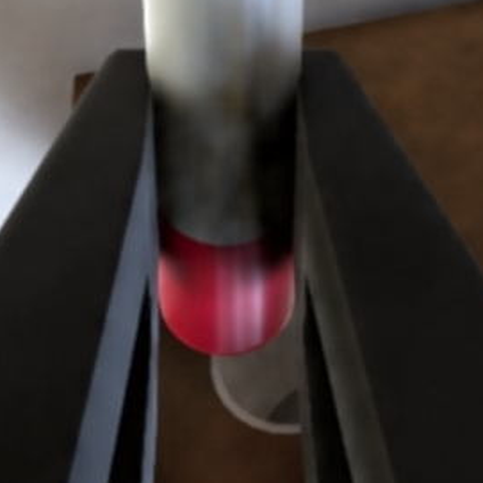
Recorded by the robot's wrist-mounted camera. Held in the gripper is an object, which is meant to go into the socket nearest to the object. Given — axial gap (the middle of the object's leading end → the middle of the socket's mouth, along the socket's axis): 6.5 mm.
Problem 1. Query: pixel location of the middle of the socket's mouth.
(297, 350)
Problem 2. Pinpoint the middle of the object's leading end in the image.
(226, 307)
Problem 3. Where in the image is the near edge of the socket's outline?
(322, 418)
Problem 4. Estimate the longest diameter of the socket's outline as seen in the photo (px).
161 px
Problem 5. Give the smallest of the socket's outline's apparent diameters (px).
138 px
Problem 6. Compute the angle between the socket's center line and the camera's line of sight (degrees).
37.4°
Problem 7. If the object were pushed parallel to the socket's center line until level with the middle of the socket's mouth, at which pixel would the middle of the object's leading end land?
(245, 359)
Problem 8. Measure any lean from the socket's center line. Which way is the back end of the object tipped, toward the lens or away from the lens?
Toward the lens
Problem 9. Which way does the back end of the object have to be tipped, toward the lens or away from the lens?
Away from the lens
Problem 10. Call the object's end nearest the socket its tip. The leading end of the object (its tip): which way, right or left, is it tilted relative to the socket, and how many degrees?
Left, 11.8°
